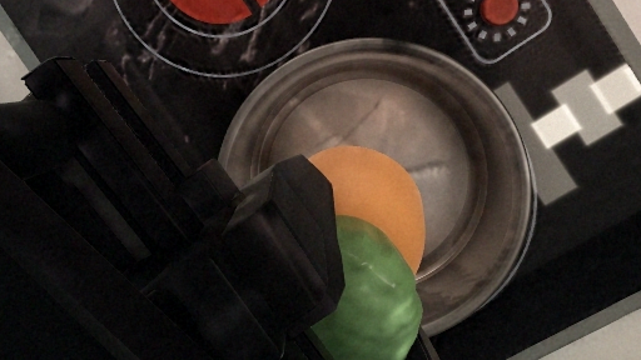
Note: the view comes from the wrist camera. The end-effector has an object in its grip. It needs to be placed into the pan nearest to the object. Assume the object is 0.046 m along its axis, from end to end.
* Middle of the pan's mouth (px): x=368, y=199
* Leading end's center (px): x=352, y=208
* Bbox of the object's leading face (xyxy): [288, 145, 422, 266]
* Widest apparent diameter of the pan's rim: 294 px
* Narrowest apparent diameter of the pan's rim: 283 px
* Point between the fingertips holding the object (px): x=324, y=266
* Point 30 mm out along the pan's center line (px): x=373, y=235
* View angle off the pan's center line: 16°
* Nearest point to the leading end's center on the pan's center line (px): x=370, y=211
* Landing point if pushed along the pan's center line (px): x=352, y=197

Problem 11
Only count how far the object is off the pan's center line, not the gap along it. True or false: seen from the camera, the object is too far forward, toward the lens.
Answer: True

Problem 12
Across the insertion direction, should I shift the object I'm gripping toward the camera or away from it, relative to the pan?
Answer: I should shift it away from the camera.

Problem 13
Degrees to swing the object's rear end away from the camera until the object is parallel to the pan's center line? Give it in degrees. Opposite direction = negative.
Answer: -10

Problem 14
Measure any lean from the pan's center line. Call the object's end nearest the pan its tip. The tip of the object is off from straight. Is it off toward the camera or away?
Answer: toward

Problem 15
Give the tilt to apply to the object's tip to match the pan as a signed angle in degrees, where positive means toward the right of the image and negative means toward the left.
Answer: -6°

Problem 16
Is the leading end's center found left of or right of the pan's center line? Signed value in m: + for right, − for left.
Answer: -0.0049

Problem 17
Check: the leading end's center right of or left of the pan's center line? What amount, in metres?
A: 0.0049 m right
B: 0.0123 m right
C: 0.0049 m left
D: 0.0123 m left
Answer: C
